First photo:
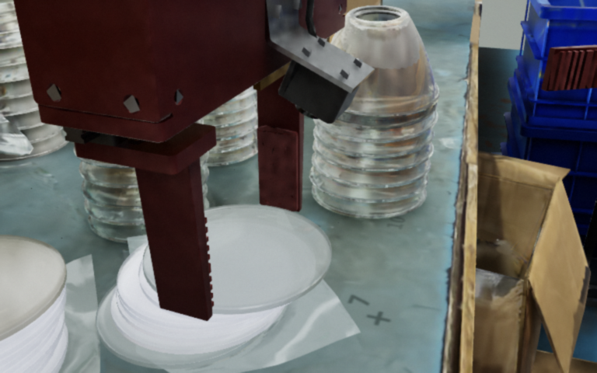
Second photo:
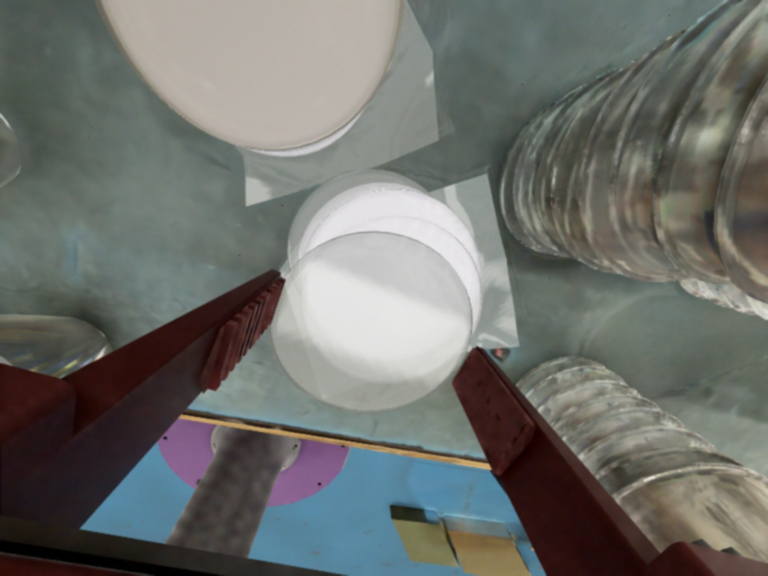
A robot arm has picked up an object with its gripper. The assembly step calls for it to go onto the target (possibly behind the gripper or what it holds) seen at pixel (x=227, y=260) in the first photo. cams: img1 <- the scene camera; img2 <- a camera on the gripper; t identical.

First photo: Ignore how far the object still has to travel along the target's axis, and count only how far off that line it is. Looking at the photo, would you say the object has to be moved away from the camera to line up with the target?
Yes
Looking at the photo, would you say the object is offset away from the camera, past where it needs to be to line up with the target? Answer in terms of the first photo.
No
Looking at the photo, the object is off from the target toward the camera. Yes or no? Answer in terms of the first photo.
Yes
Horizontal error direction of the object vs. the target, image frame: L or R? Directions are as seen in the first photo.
R
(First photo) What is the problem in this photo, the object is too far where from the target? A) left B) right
B
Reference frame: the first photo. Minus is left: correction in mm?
-5 mm
